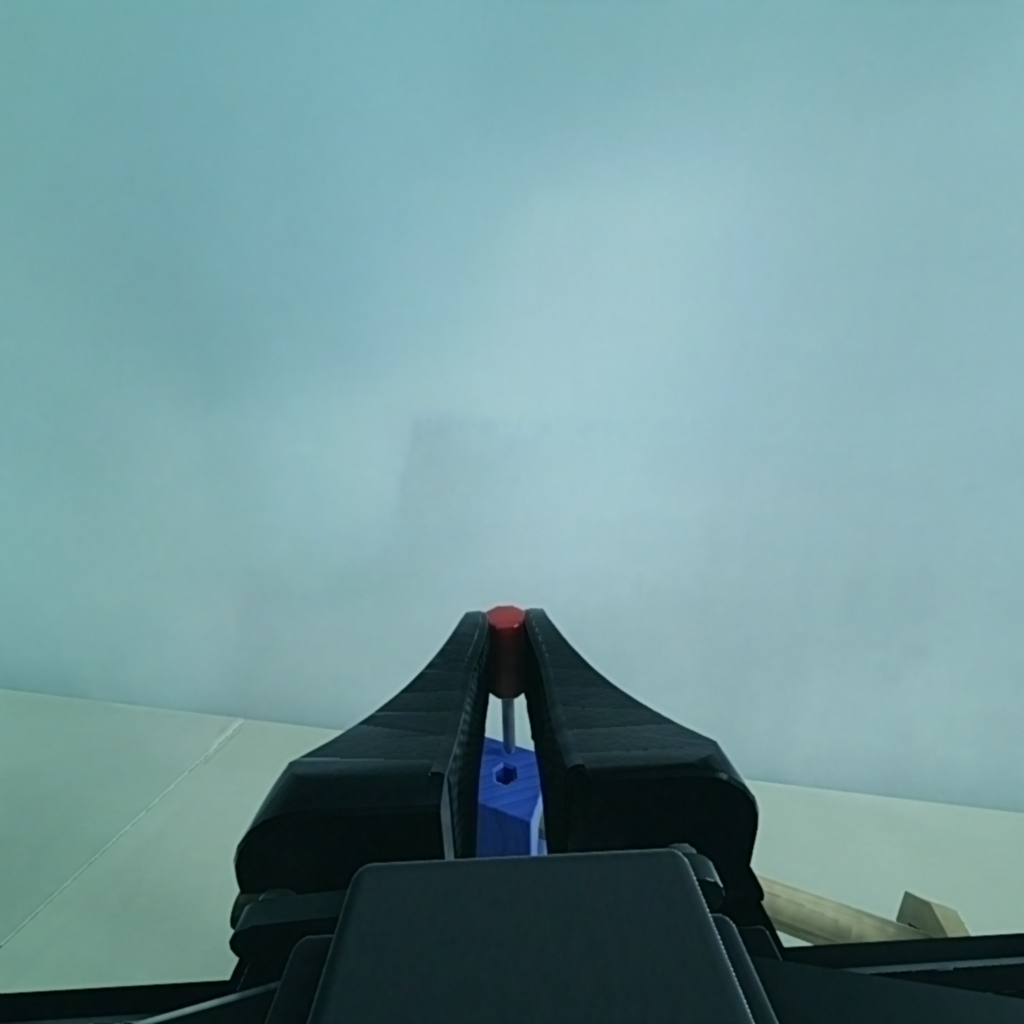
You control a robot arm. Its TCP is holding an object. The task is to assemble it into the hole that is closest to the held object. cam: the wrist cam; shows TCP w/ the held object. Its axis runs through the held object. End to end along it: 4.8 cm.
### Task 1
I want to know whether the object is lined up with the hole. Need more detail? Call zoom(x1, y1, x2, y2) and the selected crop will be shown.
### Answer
zoom(440, 620, 600, 780)
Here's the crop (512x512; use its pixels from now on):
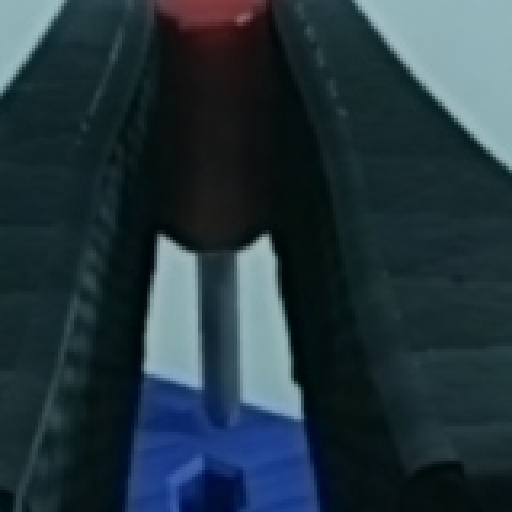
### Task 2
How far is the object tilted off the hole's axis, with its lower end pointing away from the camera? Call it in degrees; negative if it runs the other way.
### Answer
-1
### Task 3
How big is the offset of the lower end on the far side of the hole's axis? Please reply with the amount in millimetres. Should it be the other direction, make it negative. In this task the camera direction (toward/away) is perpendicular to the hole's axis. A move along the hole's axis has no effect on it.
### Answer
6.5
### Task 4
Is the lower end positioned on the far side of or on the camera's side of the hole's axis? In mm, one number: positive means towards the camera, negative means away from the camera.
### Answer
-6.5
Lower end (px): (222, 421)
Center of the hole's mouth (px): (208, 491)
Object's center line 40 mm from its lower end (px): (210, 61)
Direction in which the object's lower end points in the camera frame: [0.03, 0.97, 0.23]
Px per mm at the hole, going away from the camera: 9.5
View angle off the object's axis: 45°
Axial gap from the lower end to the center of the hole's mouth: 1.2 mm
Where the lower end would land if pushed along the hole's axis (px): (222, 432)
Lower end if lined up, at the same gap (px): (208, 481)
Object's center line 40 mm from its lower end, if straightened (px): (215, 64)
